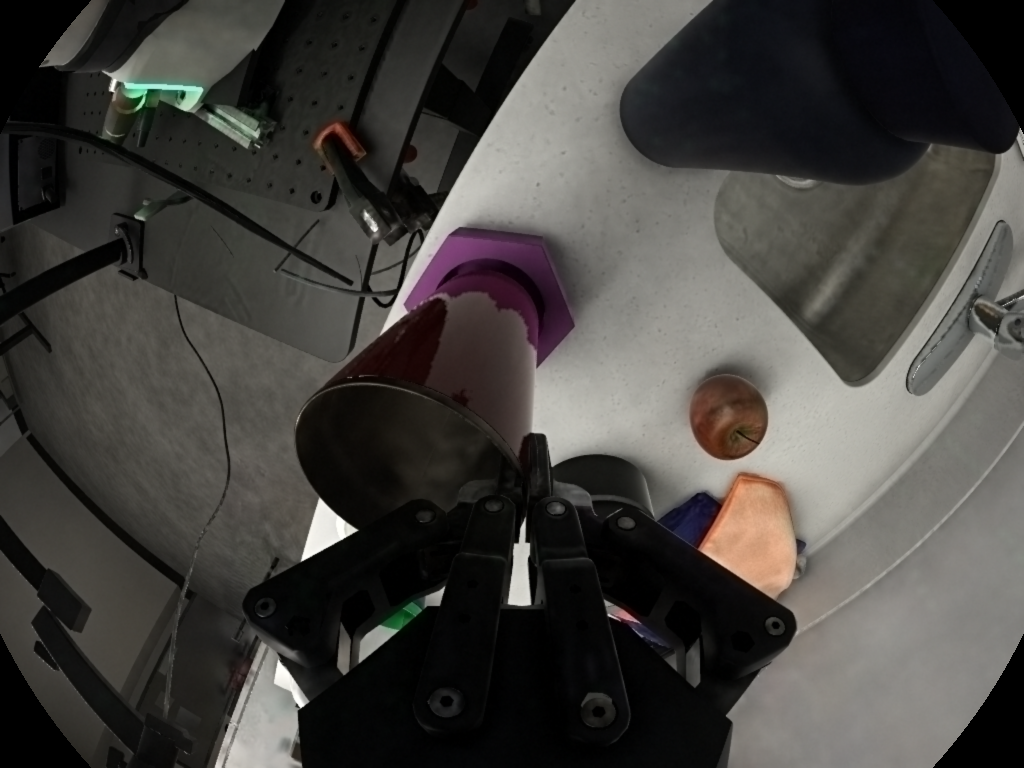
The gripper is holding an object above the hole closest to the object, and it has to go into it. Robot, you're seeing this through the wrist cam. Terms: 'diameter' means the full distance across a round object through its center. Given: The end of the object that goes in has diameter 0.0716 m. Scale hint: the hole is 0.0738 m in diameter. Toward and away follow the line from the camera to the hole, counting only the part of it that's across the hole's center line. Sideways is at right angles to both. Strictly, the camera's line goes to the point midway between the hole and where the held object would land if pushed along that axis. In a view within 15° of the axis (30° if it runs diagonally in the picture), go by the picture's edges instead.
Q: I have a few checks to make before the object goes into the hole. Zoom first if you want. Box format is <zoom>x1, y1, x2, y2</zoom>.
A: <zoom>320, 200, 700, 580</zoom>
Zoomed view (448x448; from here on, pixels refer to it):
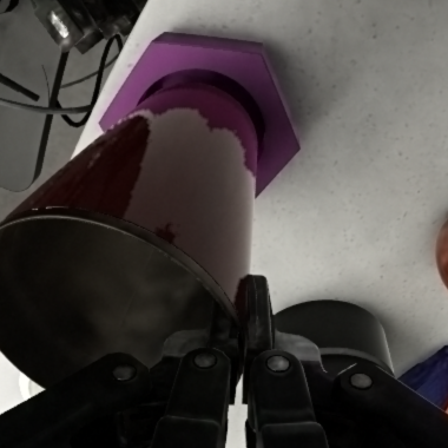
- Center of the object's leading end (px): [193, 142]
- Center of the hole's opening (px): [197, 134]
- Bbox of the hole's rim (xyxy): [131, 69, 264, 194]
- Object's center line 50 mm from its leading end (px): [170, 187]
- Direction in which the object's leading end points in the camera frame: [0.15, -0.54, 0.83]
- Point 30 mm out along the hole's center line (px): [188, 156]
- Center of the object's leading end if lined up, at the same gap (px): [196, 137]
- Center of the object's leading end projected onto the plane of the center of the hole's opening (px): [194, 140]
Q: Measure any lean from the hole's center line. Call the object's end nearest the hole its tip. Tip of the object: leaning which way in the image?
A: Right
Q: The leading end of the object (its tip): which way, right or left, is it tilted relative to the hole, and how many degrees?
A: Right, 3°
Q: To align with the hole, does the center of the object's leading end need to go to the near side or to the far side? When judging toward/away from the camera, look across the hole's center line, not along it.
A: Near side
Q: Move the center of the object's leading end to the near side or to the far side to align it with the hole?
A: Near side
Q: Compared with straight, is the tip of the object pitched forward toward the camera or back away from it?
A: The tip is pitched forward toward the camera.
